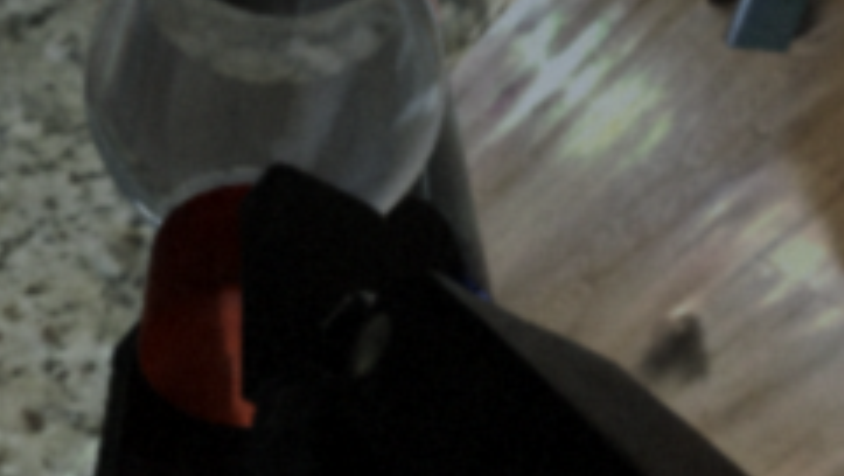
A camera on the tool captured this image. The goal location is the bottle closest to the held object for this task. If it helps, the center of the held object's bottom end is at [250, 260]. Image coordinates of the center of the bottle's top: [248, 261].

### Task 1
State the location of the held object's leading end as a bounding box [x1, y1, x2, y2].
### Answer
[150, 183, 349, 330]
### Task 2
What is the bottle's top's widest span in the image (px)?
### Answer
215
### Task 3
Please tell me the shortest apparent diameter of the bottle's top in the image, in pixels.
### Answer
160
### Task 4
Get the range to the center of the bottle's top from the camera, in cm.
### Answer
16.0 cm
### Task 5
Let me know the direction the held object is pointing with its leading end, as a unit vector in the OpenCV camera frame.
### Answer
[-0.01, -0.55, 0.84]
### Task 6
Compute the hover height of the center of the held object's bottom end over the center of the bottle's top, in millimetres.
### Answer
2
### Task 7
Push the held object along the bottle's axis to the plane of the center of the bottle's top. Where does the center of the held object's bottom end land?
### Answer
[251, 251]
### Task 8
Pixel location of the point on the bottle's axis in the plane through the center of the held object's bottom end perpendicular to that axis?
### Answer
[247, 270]
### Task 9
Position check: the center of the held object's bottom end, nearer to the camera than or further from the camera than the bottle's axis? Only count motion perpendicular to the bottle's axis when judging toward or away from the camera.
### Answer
nearer
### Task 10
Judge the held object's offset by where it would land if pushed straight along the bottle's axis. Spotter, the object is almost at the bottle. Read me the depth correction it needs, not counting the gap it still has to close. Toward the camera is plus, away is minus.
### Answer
-2 mm
